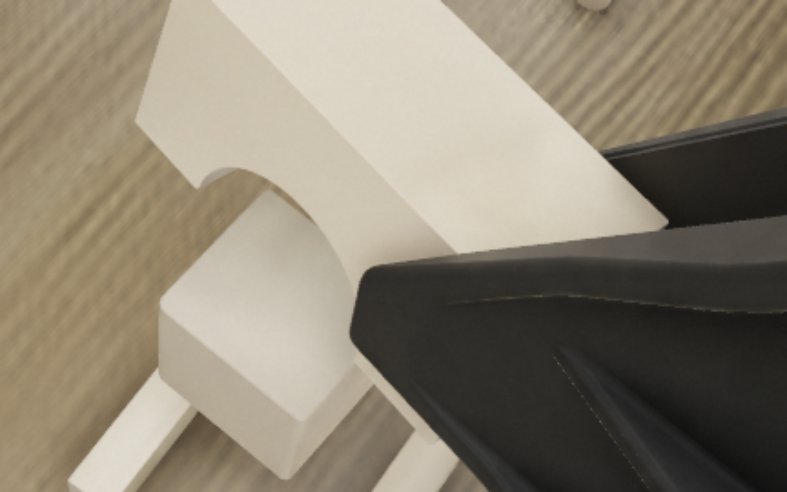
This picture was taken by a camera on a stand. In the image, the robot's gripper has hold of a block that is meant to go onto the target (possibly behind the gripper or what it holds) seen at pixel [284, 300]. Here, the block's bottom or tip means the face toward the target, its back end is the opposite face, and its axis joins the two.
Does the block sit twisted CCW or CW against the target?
It sits twisted 10° CW.

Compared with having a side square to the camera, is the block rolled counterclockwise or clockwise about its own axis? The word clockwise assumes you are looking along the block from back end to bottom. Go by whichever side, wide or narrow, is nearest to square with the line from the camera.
clockwise
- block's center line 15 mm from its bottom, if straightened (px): [363, 179]

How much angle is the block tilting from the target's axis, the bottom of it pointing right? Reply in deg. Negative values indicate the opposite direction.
-9

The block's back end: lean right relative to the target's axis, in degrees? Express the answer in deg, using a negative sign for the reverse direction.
+9
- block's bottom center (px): [348, 234]
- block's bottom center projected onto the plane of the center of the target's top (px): [326, 315]
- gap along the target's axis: 26.8 mm
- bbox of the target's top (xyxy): [152, 185, 415, 424]

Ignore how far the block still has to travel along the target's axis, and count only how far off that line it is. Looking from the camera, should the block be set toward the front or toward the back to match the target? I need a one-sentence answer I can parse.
It should be set toward the back.

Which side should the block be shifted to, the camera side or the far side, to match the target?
The far side, 0.8 mm.

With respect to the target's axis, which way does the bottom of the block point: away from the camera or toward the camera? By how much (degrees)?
12° toward

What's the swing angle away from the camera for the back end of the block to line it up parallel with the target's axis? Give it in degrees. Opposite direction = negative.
-12
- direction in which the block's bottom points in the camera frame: [-0.26, 0.54, 0.80]
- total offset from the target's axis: 7.0 mm
